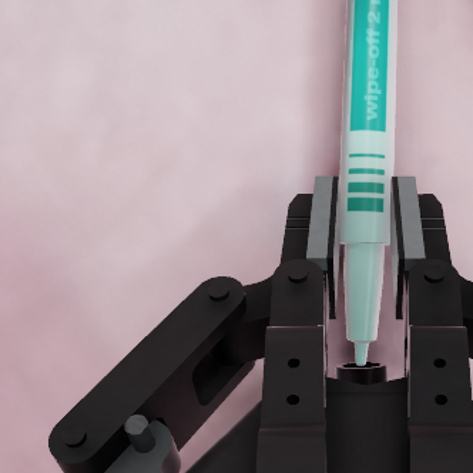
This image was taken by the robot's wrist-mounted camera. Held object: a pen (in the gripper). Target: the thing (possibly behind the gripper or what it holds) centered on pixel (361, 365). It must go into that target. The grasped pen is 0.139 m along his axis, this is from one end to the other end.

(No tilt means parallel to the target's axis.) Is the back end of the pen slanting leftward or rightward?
It slants rightward.

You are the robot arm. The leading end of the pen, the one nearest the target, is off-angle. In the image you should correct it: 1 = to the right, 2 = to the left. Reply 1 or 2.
1

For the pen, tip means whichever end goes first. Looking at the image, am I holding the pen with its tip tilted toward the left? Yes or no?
Yes
